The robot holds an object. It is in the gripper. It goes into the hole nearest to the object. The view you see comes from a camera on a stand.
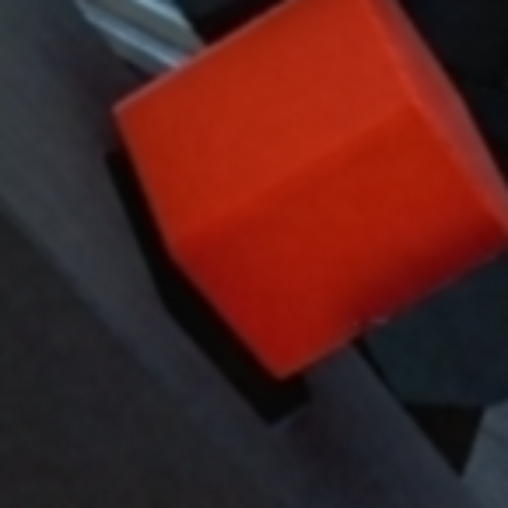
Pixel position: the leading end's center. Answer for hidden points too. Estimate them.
x=216, y=234

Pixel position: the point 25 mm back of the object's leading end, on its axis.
x=429, y=107

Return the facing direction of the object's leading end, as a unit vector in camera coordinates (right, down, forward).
[-0.86, 0.50, 0.10]

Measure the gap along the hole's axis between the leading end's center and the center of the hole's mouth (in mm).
2 mm

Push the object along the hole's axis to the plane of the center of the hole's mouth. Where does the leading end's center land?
x=196, y=246

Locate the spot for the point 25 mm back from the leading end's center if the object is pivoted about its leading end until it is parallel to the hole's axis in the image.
x=429, y=105
